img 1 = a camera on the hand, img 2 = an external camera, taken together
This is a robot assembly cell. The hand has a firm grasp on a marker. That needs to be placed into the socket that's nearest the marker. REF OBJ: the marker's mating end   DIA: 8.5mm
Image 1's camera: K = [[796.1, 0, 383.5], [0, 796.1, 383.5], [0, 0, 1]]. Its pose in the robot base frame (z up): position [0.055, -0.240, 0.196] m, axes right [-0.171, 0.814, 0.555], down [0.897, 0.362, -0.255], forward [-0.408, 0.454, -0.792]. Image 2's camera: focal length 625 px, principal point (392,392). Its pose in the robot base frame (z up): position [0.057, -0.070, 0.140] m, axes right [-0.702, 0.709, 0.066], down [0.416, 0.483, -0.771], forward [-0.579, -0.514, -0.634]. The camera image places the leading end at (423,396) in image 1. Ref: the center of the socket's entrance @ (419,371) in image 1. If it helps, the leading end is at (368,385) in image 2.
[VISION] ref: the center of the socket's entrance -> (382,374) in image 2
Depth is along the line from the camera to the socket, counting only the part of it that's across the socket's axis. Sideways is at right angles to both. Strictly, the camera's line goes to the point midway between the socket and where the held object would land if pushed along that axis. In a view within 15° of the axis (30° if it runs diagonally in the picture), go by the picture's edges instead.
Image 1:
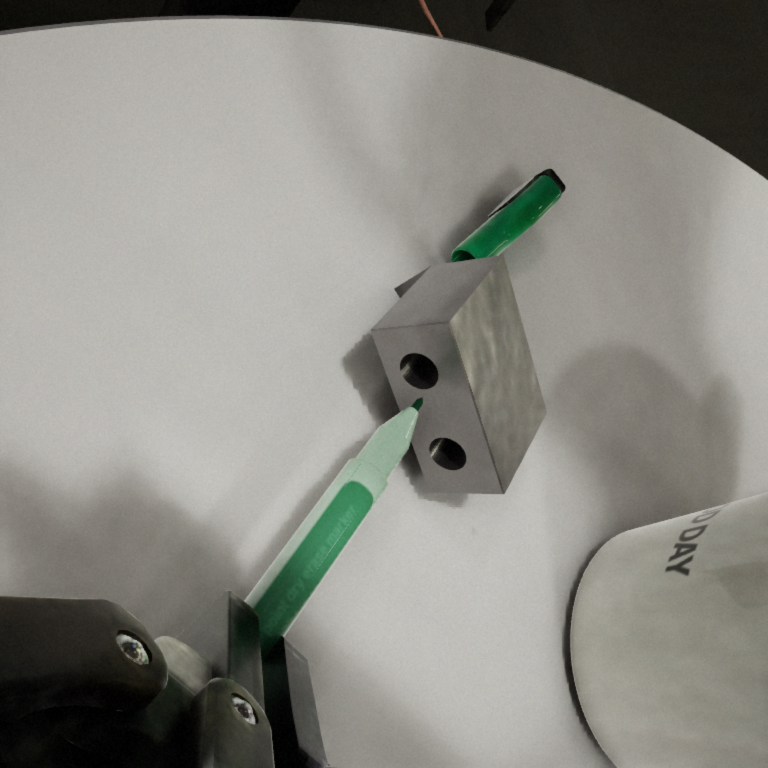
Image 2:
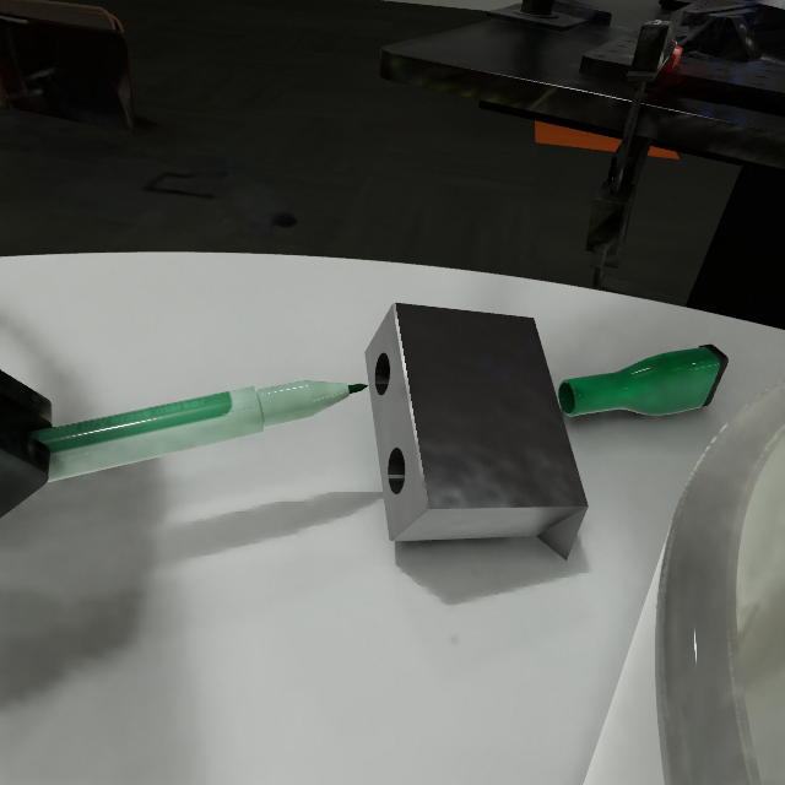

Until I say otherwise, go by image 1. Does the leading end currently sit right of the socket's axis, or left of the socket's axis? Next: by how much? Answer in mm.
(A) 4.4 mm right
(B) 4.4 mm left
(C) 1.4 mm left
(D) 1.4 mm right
A
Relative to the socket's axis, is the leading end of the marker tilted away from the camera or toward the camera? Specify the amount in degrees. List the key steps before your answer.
If it were straight, the marker would be seen about 42° from end-on
It's seen about 57° from end-on
Its rear end leans 57 - 42 = 15° away from the camera, so its leading end points toward the camera
Answer: Toward, 15 deg
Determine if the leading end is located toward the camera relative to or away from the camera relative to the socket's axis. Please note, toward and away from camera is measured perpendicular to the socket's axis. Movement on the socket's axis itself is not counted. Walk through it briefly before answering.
Image 1: leading end at (423,396), socket at (419,371)
Image 2: leading end at (368,385), socket at (382,374)
Let g be the gap along the axis, d the offset away from image 1's camera, and s the offset to the right in image 1
s ≈ 4.4 mm
In image 1 it looks 3.9 mm out along the axis: 0.65 g + 0.76 d - 0.01 s = 3.9
In image 2 it looks 2.8 mm out along the axis: 0.94 g + 0.1 d - 0.33 s = 2.8
Solving: g = 4.4 mm, d = 1.5 mm
Answer: Away
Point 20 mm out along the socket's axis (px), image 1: (382,417)
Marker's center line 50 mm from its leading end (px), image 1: (302,565)
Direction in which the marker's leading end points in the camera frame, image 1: [0.52, -0.68, 0.53]
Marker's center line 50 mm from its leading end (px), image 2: (134,436)
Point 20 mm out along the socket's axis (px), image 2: (297,368)
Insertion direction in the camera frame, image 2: [0.93, 0.05, 0.36]
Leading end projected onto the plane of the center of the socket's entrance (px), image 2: (387,386)
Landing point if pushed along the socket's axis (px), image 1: (430,386)
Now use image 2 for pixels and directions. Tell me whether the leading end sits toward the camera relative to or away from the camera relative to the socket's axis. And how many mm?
Toward, 3.8 mm
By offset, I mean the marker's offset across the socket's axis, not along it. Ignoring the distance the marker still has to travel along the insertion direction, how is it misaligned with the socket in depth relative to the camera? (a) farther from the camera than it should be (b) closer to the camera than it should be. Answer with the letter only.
b
